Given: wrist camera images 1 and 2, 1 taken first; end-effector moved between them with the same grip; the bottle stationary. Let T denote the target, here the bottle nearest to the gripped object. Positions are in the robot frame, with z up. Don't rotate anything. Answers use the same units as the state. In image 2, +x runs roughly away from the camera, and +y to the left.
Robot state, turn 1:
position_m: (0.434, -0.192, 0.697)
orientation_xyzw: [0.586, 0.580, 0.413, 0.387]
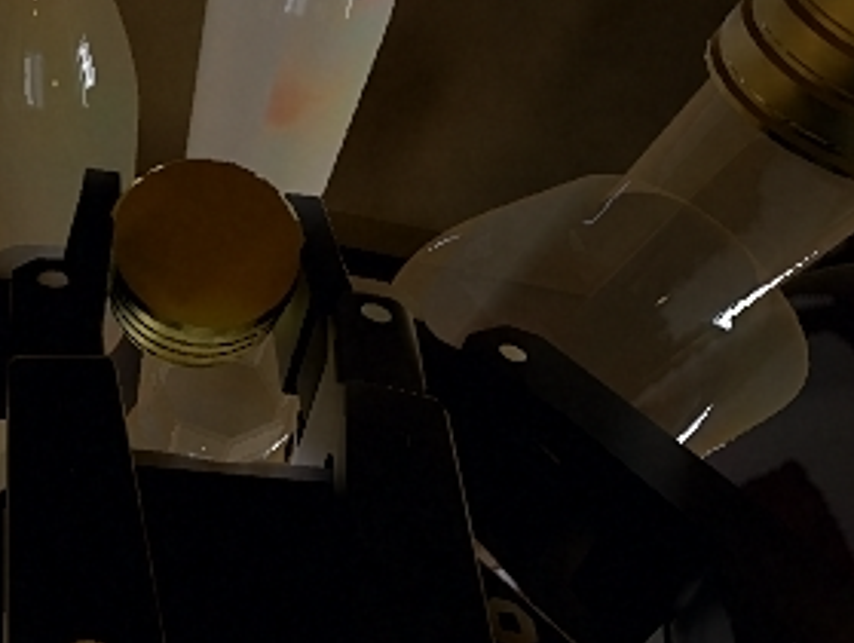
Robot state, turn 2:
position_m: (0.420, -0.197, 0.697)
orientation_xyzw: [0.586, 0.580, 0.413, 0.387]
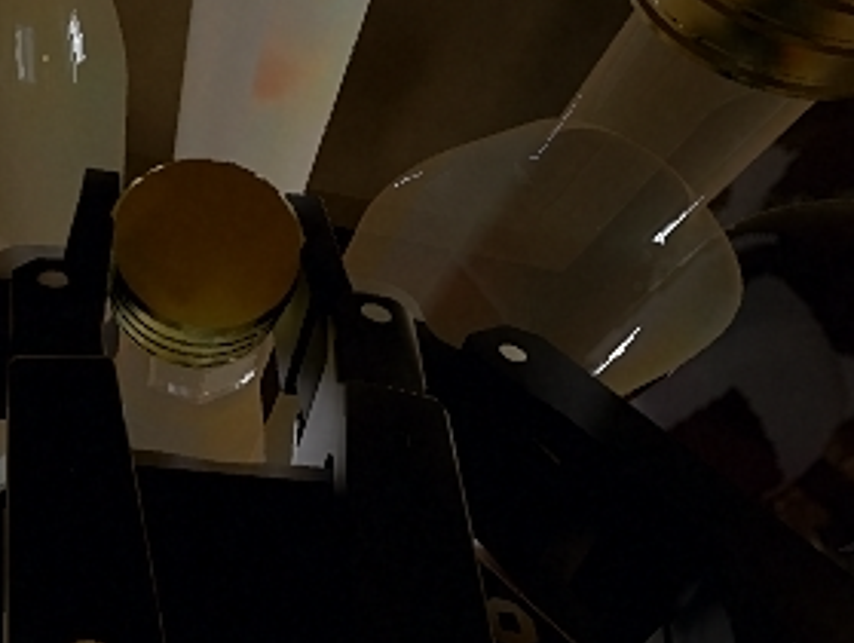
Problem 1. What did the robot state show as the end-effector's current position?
(0.420, -0.197, 0.697)

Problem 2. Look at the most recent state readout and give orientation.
[0.586, 0.580, 0.413, 0.387]

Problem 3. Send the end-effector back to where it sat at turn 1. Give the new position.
(0.434, -0.192, 0.697)
